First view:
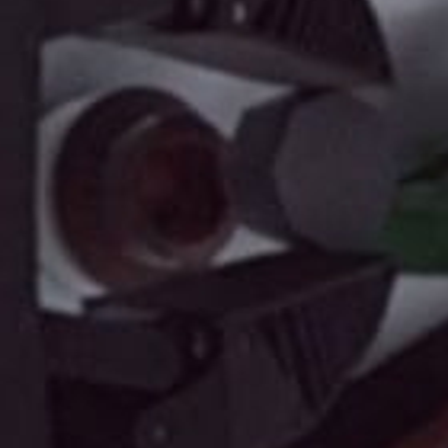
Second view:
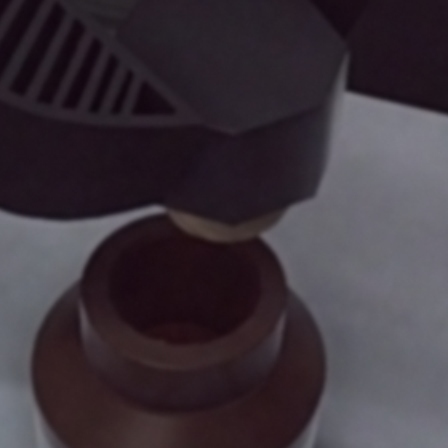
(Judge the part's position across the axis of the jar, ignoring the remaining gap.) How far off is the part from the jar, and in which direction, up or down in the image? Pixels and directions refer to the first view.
2 mm up
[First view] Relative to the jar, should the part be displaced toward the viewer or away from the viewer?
Toward the viewer
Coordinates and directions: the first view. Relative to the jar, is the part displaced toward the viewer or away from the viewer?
Away from the viewer
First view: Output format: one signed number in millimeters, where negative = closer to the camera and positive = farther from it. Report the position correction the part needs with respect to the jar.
-5
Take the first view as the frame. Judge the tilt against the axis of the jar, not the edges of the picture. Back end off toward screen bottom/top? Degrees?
Toward screen bottom, 4.0°
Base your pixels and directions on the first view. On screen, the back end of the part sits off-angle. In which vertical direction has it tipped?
Down
